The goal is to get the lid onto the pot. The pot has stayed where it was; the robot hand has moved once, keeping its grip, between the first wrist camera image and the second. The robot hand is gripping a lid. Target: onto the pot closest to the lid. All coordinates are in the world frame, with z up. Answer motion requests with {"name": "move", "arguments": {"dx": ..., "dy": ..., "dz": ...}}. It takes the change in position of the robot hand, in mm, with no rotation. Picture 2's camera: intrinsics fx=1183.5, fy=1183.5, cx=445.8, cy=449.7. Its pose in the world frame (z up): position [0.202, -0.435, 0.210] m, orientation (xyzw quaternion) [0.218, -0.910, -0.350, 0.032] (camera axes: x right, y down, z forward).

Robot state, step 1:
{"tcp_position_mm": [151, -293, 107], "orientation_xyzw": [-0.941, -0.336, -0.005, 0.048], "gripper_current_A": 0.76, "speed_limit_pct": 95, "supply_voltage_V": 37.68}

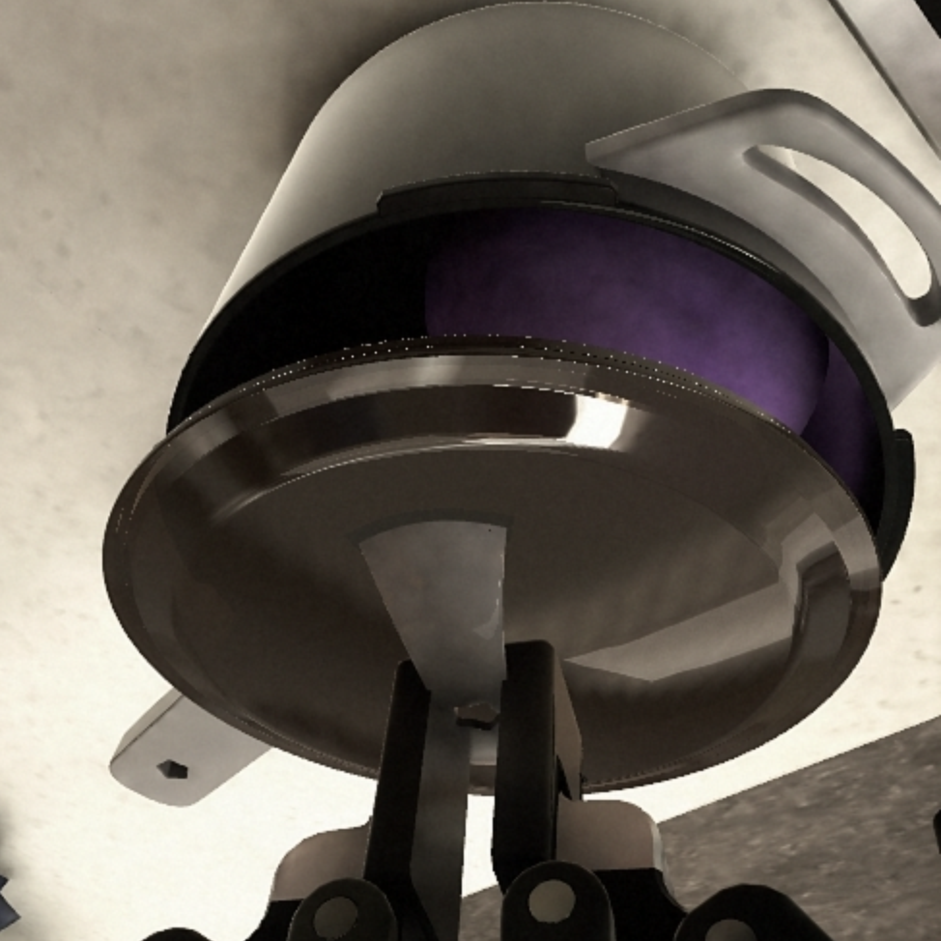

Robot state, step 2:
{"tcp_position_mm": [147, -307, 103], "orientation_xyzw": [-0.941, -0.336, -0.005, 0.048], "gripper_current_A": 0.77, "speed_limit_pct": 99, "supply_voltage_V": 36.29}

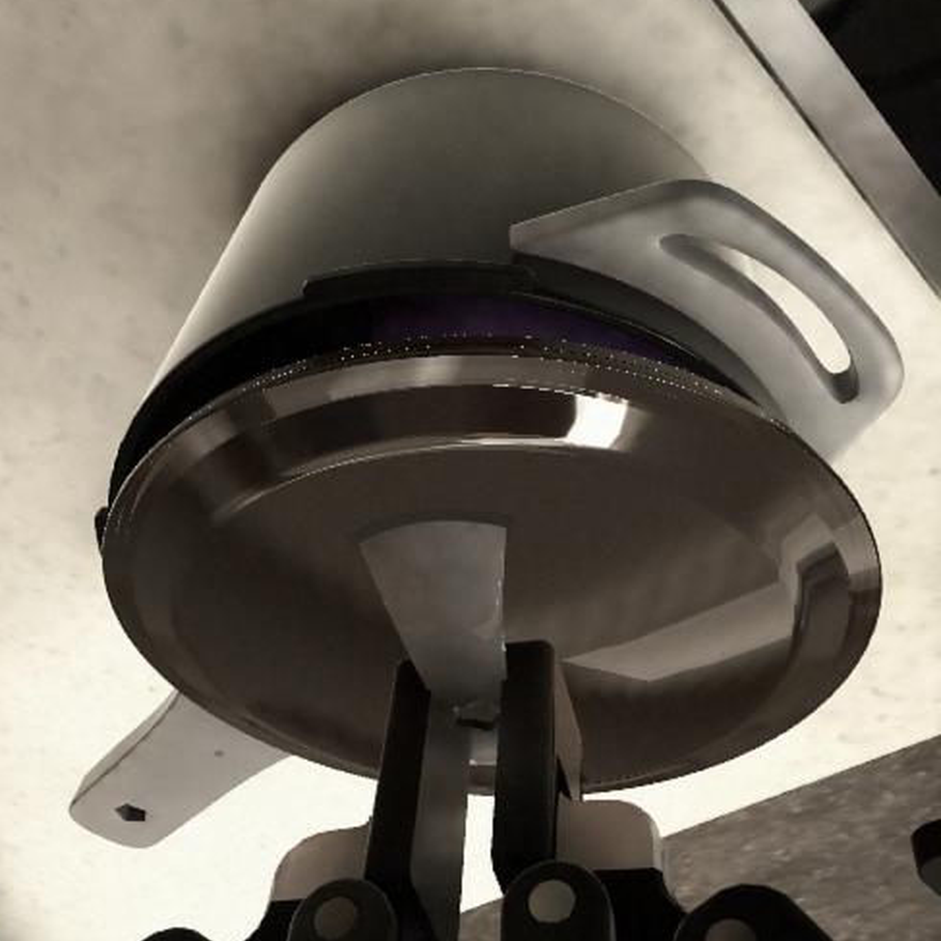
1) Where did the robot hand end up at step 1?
[151, -293, 107]

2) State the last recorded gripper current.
0.77 A

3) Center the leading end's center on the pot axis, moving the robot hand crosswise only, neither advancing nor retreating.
{"name": "move", "arguments": {"dx": 2, "dy": 8, "dz": 0}}
